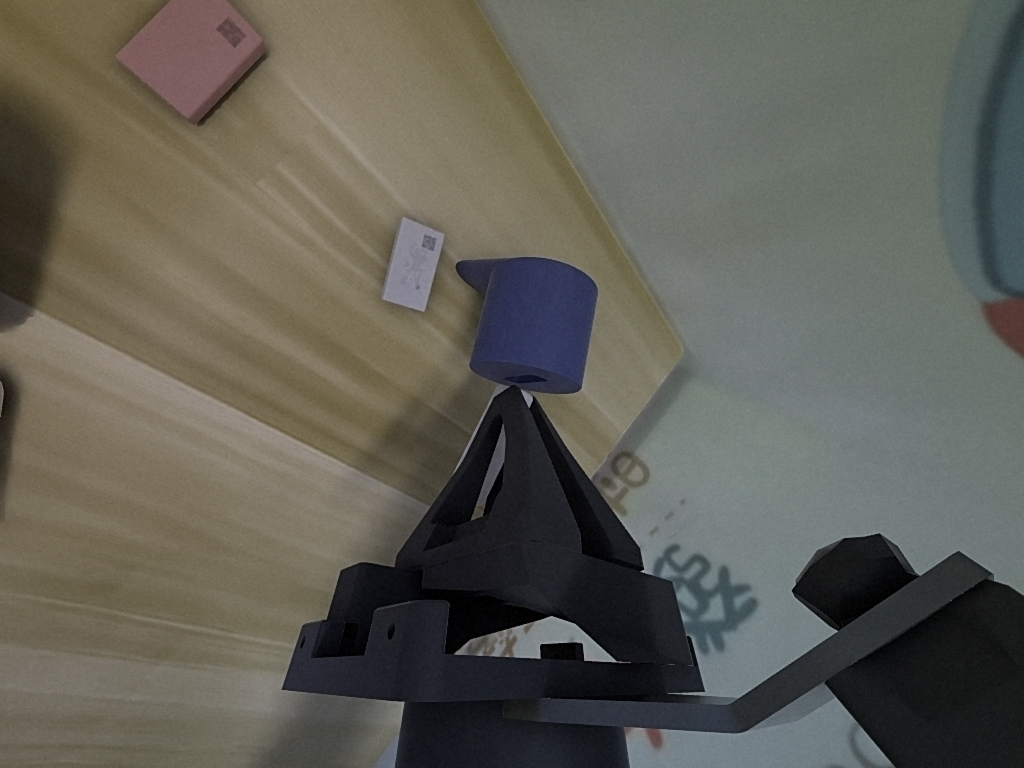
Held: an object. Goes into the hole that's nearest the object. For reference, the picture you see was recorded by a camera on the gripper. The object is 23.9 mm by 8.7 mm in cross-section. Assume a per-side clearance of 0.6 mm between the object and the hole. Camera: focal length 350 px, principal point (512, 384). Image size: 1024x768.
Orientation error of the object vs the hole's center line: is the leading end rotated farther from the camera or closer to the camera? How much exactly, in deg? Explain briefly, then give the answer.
If it were straight, the object would be seen about 80° from end-on
It's seen about 82° from end-on
Its tail end leans 82 - 80 = 2° farther from the camera, so its leading end points closer to the camera
Final answer: closer, 2 degrees

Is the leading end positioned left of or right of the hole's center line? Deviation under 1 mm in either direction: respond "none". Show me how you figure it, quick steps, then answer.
Leading end at (515, 389), hole at (524, 379)
Gap along the axis ≈ 4.8 mm
Pushed straight in, it lands at (517, 379)
Its miss has a component of 6.5 px left
Scale that way ≈ 2.16 px/mm
Offset = 6.5 / 2.16 = 3.0 mm
Final answer: left

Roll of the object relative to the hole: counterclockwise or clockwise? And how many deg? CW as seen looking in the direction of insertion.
clockwise, 1 degree

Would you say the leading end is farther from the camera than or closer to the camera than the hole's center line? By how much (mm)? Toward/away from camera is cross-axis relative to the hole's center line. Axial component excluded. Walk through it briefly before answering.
Leading end at (515, 389), hole at (524, 379)
Gap along the axis ≈ 4.8 mm
Pushed straight in, it lands at (517, 379)
Its miss has a component of 1.6 px farther from the camera
Scale that way ≈ 0.46 px/mm
Offset = 1.6 / 0.46 = 3.5 mm
Final answer: farther, 3.5 mm

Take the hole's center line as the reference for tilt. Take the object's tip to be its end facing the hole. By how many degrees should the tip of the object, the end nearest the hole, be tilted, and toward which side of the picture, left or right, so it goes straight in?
14° to the left

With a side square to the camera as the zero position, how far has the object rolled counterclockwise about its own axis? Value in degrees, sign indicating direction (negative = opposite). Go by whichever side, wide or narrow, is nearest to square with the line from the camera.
-32
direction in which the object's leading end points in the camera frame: [0.43, -0.89, 0.15]
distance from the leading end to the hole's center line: 4.7 mm
